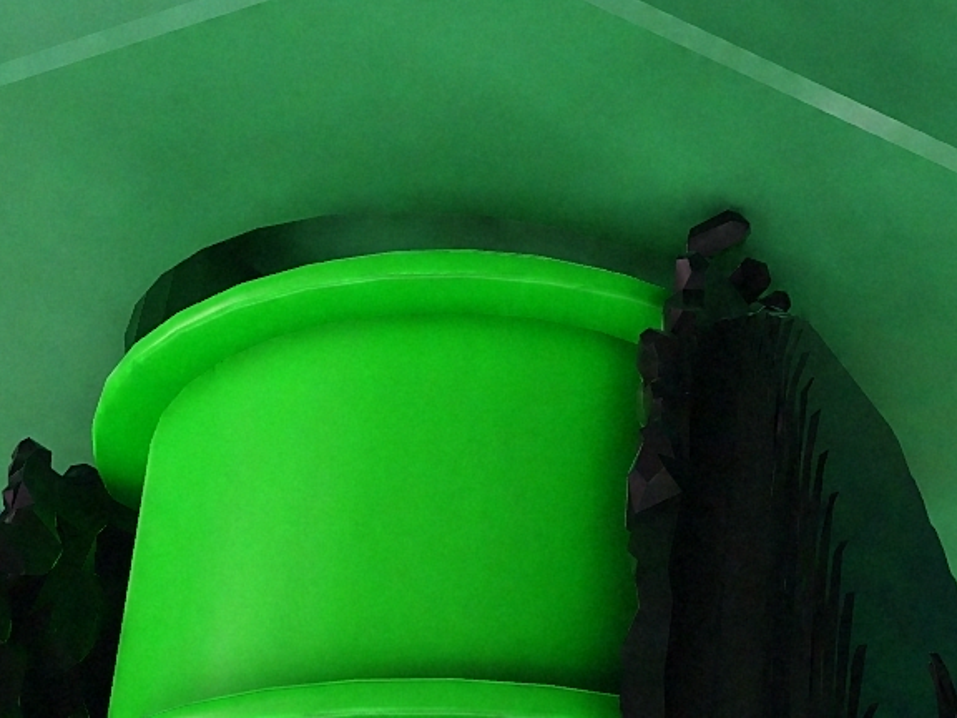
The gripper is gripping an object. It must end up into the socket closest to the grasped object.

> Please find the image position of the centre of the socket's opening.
(470, 406)
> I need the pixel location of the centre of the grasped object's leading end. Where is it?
(461, 431)
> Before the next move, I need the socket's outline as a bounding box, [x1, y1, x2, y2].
[125, 210, 824, 552]
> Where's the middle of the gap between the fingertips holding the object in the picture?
(443, 432)
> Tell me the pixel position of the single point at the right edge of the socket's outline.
(816, 451)
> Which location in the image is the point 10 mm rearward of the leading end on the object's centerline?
(454, 629)
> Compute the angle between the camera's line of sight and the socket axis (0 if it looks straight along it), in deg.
63°
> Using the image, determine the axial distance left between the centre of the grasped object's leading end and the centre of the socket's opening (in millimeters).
3.8 mm
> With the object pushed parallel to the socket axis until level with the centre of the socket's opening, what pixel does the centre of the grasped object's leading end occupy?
(470, 362)
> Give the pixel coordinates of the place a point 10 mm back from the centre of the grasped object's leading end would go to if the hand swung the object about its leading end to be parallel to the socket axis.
(435, 632)
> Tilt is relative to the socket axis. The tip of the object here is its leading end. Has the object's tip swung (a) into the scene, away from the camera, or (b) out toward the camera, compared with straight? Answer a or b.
a
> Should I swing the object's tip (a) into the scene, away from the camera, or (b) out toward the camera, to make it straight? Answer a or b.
b
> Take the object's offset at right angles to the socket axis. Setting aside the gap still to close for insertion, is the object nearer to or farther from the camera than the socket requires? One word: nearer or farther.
nearer
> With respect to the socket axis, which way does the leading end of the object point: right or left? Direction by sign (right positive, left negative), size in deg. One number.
-5
